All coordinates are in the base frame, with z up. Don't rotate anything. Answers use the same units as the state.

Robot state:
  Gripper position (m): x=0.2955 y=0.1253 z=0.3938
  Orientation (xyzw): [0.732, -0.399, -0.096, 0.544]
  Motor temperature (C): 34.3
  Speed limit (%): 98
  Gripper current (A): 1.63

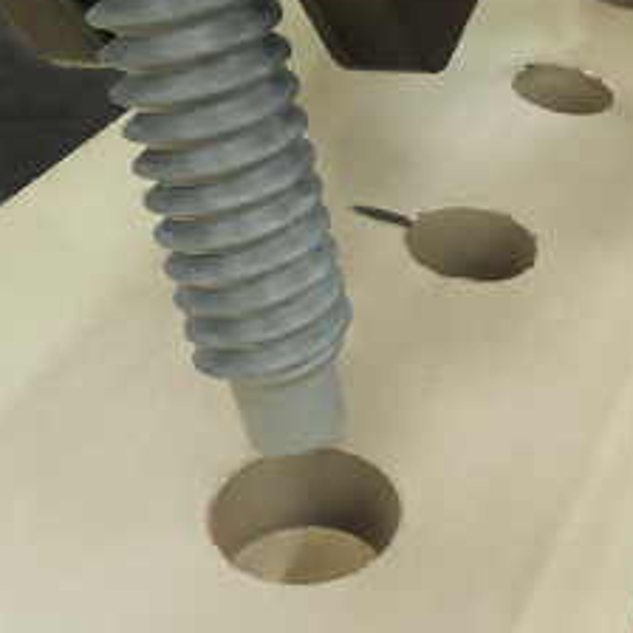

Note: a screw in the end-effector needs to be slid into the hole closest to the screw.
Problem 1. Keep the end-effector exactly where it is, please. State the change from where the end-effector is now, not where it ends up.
x=0.0000 y=0.0000 z=0.0000
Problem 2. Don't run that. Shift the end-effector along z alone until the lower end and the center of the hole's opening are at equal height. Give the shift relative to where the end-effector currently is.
x=0.0000 y=0.0000 z=-0.0081
